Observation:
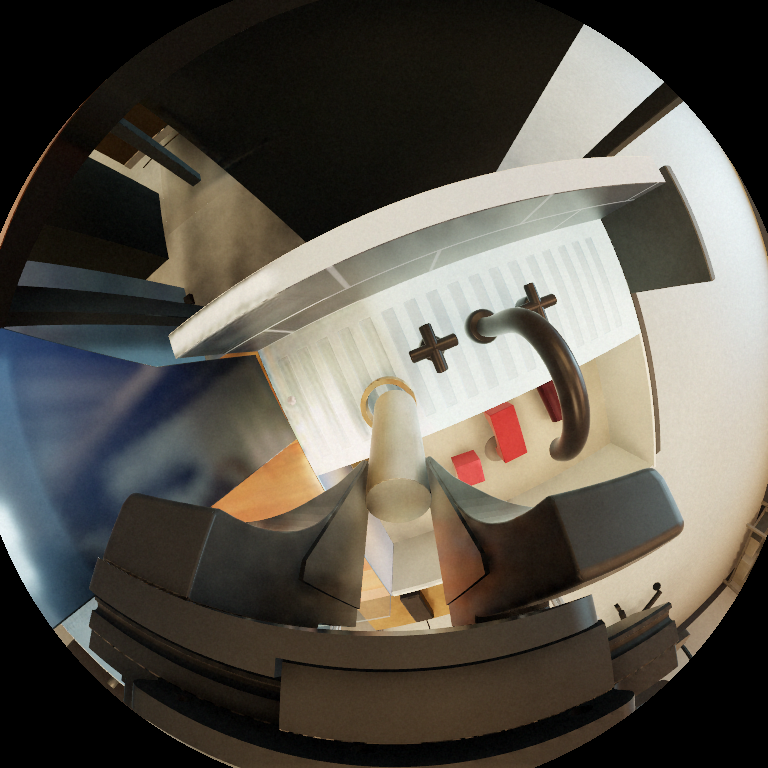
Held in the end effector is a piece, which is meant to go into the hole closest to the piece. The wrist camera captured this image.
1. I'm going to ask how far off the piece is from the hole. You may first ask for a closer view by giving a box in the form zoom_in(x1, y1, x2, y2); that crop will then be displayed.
zoom_in(290, 330, 500, 540)
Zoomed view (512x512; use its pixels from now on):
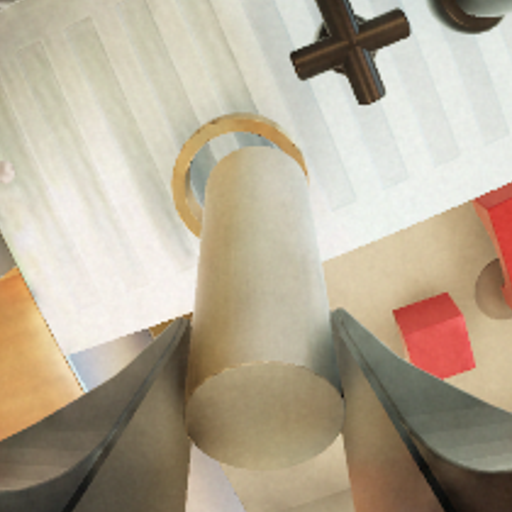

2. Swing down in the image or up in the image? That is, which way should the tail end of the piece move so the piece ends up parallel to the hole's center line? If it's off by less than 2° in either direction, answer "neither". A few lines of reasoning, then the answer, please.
Leading end at (256, 191)
50 mm back along its center line: (260, 296)
If it were straight, that would be at (255, 244)
The difference has a component of 55.0 px down in the image
At about 4.28 px/mm, that's 55.0 / 4.28 = 12.9 mm
Its tail end leans asin(12.9 / 50) = 15° that way, so its leading end points up in the image
Final answer: up

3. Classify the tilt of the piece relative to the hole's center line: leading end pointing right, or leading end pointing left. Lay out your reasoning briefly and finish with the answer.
Leading end at (256, 191)
50 mm back along its center line: (260, 296)
If it were straight, that would be at (255, 244)
The difference has a component of 6.3 px right
At about 4.57 px/mm, that's 6.3 / 4.57 = 1.4 mm
Its tail end leans asin(1.4 / 50) = 2° that way, so its leading end points left
Final answer: left
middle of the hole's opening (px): (240, 187)
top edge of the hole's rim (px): (240, 131)
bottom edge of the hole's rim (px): (239, 240)
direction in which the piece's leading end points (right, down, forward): [0.02, -0.39, 0.92]
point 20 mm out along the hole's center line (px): (237, 203)

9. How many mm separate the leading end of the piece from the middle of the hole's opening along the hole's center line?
Hard to tell from nearly end-on: roughly 0 to 11 mm. A side view would settle it.
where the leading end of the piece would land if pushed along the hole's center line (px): (257, 188)
